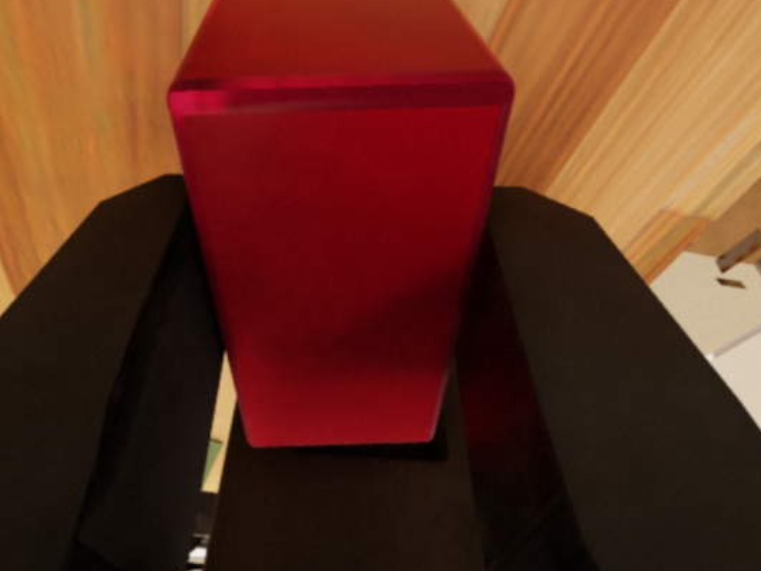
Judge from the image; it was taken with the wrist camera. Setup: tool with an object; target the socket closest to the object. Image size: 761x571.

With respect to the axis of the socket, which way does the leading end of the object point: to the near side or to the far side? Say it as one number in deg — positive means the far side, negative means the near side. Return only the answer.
-5

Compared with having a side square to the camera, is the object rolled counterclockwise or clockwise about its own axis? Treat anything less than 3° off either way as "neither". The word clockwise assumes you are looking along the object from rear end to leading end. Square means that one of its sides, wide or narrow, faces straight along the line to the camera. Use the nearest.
neither

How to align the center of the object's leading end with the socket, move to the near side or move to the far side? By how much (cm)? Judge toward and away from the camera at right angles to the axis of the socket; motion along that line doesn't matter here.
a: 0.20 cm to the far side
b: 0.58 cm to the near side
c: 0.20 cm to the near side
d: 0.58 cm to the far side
d

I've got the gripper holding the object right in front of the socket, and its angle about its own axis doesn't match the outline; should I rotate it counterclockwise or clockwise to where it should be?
Rotate it 5° clockwise.

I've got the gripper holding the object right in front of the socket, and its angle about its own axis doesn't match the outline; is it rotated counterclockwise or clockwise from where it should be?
It's rotated 5° counterclockwise from where it should be.

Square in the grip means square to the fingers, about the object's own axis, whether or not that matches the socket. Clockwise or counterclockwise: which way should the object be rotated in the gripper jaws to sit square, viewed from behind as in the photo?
Clockwise

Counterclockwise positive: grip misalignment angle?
+4°

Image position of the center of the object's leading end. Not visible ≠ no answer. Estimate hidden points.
(336, 360)

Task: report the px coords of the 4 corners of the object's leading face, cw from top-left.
(262, 294), (404, 290), (434, 445), (247, 451)

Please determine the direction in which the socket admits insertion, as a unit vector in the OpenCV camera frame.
[0.03, 0.73, 0.68]

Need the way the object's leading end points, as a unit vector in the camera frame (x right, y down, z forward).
[0.02, 0.78, 0.62]

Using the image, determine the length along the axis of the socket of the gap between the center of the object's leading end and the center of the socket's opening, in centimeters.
1.61 cm

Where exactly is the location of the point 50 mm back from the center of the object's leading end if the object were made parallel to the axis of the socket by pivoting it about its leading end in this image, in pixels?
(332, 129)

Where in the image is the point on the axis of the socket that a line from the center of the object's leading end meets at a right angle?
(370, 332)

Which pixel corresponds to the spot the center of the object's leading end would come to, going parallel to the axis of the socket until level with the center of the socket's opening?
(337, 400)

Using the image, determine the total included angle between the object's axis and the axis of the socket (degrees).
5°
